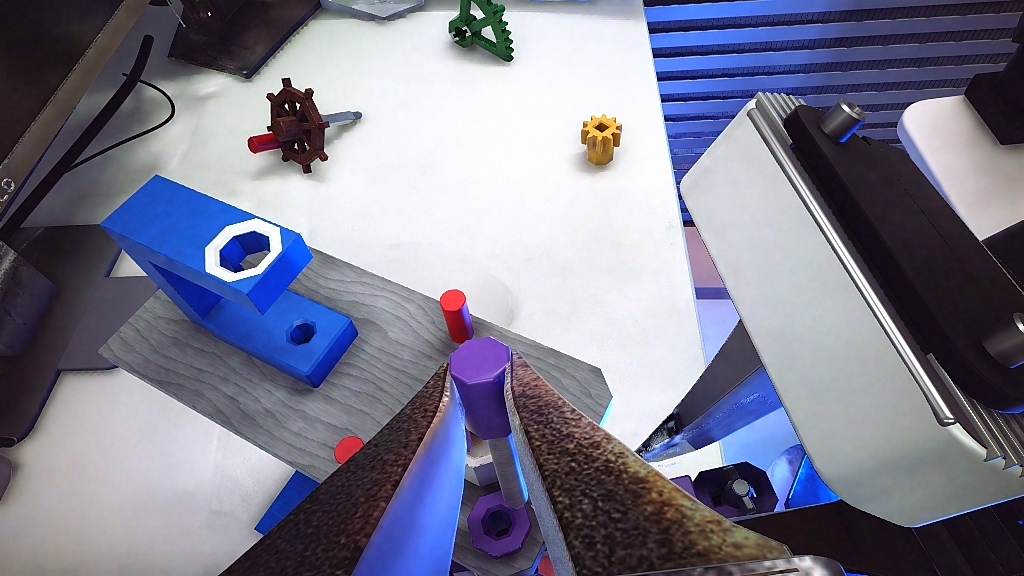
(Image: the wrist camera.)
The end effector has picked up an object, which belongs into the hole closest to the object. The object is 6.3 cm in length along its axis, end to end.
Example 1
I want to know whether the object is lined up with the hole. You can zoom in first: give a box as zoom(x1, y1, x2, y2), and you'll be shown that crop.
zoom(440, 420, 560, 540)
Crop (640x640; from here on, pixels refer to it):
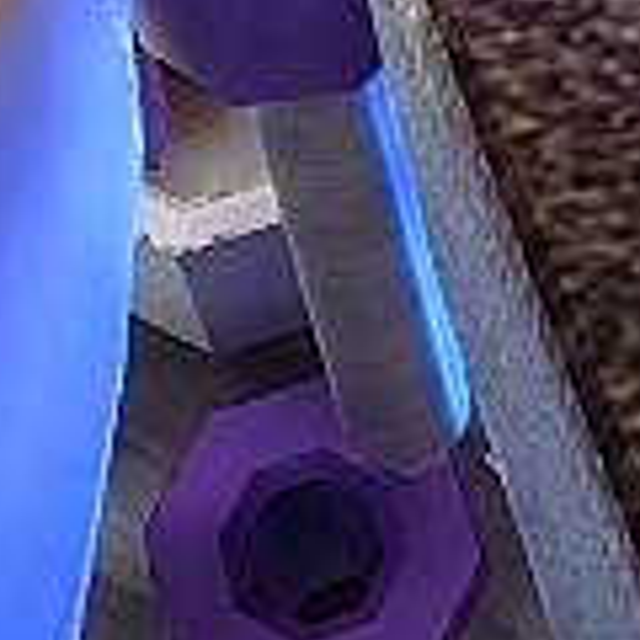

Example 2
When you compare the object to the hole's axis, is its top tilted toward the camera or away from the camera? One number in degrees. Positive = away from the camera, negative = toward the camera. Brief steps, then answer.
If it were straight, the object would be seen about 16° from end-on
It's seen about 30° from end-on
Its top leans 30 - 16 = 14° away from the camera, so its leading end points toward the camera
Final answer: +14

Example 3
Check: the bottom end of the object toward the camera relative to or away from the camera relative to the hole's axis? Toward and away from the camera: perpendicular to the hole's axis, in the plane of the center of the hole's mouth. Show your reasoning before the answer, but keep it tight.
Leading end at [414, 440], hole at [312, 545]
Gap along the axis ≈ 6.9 mm
Pushed straight in, it lands at [422, 475]
Its miss has a component of 29.9 px away from the camera
Scale that way ≈ 18.27 px/mm
Offset = 29.9 / 18.27 = 1.6 mm
Final answer: Away

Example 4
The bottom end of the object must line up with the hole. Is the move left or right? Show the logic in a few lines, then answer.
Leading end at [414, 440], hole at [312, 545]
Gap along the axis ≈ 6.9 mm
Pushed straight in, it lands at [422, 475]
Its miss has a component of 125.6 px right
Scale that way ≈ 18.01 px/mm
Offset = 125.6 / 18.01 = 7.0 mm
Final answer: Left
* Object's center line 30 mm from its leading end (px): [329, 124]
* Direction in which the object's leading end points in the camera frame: [0.14, 0.74, 0.66]
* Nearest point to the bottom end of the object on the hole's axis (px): [300, 512]
